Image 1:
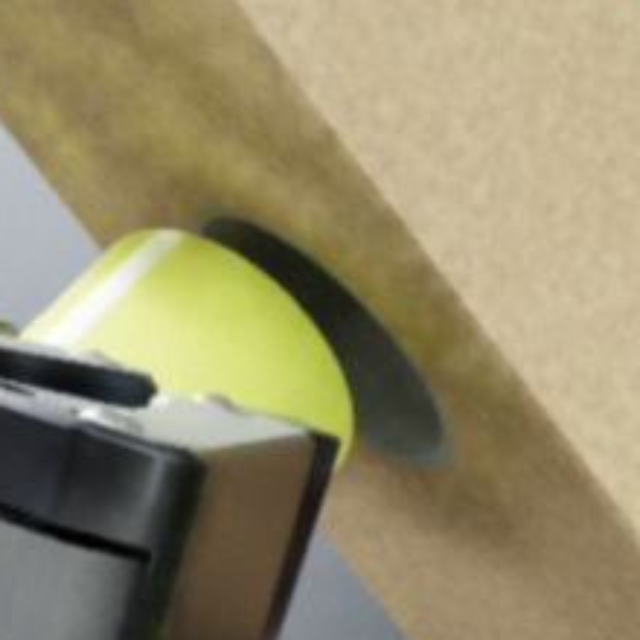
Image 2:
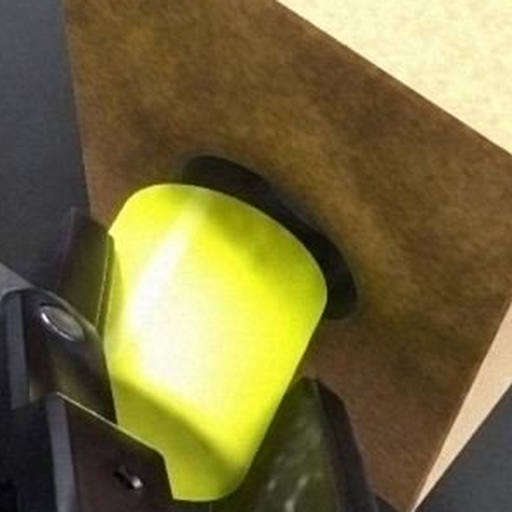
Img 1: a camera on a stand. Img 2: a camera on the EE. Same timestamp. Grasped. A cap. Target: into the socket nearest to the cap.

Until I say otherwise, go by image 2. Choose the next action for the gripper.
Tilt the cap's back end 13 deg left and 10 deg away from the camera, pivoting on its leading end. Move the cap 2.7 mm right and 4.7 mm away from the camera. Then slide it straight in.
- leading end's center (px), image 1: [224, 357]
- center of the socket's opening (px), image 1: [321, 338]
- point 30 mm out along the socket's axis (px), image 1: [111, 547]
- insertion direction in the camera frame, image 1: [0.66, -0.67, 0.34]
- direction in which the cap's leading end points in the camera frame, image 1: [0.55, -0.59, 0.59]
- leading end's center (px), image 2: [222, 259]
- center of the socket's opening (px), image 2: [267, 240]
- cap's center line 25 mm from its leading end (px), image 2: [143, 409]
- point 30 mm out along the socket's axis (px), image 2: [127, 392]
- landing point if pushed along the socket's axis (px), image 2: [262, 217]
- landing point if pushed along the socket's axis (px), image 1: [284, 297]
